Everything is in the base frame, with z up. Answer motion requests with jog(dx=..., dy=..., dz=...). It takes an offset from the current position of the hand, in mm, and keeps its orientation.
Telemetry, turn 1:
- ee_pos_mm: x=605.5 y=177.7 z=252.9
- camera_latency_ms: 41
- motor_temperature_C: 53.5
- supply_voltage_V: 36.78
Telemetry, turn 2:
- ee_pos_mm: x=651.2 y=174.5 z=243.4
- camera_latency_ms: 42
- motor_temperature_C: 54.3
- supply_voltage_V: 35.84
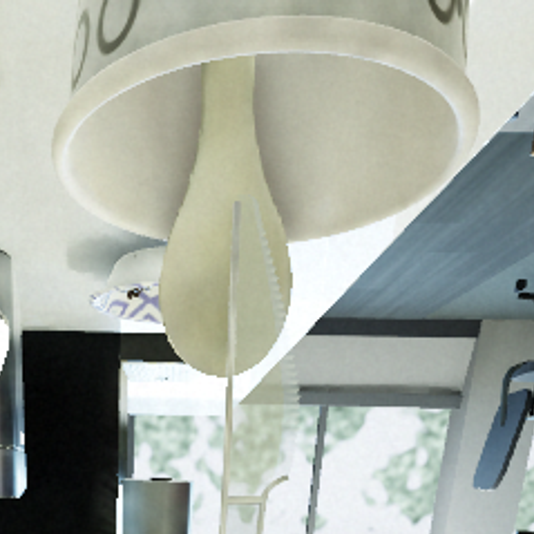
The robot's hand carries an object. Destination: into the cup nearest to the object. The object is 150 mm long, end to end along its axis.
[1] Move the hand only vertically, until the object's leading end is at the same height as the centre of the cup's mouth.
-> jog(dx=0.0, dy=0.0, dz=-1.5)

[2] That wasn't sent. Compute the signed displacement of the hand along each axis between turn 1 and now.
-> x=45.7 y=-3.2 z=-9.5

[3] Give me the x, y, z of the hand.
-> x=651.2 y=174.5 z=243.4
